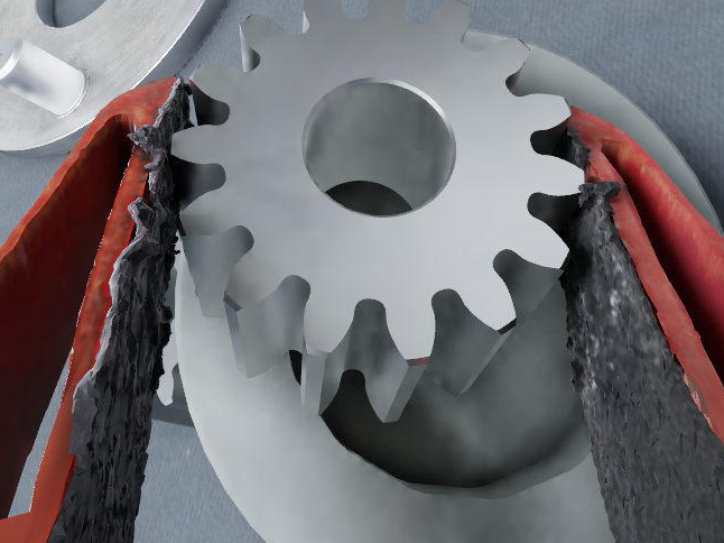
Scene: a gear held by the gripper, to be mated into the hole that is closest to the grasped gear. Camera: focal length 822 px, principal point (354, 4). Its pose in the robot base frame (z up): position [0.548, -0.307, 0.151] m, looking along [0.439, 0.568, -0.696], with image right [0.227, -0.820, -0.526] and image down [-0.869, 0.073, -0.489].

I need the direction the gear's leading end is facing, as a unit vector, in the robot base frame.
[-0.19, 0.55, -0.82]
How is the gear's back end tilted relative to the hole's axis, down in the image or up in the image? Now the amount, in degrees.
Up, 11.0°
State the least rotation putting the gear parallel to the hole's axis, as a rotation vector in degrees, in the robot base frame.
[2, -9, -6]
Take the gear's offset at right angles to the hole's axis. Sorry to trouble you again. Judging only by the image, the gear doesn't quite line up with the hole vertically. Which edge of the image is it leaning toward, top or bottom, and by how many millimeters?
Top, 4.9 mm
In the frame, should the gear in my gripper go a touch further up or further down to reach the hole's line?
down
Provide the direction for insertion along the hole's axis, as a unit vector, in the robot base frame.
[0.00, 0.58, -0.81]
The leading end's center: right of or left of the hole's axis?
Left
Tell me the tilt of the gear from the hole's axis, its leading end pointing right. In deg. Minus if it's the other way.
-0.9
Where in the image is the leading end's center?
(361, 237)
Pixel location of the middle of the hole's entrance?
(462, 285)
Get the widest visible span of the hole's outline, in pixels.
394 px
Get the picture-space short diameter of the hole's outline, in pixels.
360 px
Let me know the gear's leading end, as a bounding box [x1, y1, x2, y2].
[192, 93, 529, 422]
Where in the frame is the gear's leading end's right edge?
(528, 240)
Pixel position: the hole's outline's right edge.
(644, 286)
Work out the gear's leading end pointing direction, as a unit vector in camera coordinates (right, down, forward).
[-0.06, 0.60, 0.80]
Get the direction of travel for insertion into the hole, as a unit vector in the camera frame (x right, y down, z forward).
[-0.05, 0.44, 0.90]
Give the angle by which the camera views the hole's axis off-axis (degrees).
12.3°
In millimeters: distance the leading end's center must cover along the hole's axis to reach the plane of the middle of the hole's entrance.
Hard to tell from nearly end-on: probably 0 to 8 mm. A side view would help.
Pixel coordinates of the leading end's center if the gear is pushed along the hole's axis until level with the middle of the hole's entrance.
(359, 245)
